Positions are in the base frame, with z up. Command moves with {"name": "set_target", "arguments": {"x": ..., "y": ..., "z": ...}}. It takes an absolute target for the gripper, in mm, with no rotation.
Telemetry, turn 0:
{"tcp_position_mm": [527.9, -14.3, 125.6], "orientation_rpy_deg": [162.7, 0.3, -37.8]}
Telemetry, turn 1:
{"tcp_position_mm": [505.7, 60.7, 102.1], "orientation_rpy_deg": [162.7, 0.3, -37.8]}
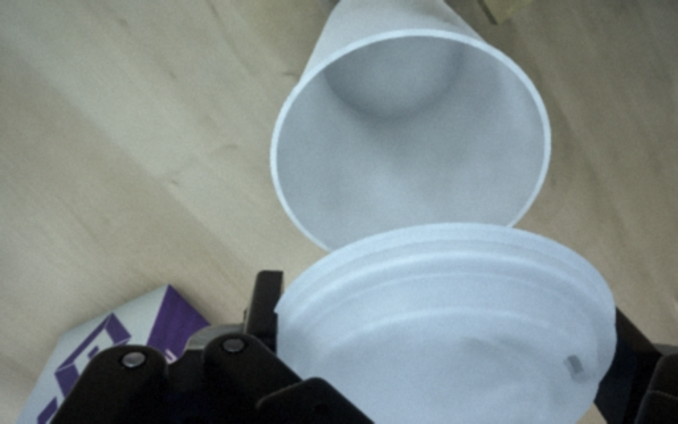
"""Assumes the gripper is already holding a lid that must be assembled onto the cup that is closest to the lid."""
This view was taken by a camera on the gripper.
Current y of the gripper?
60.7 mm
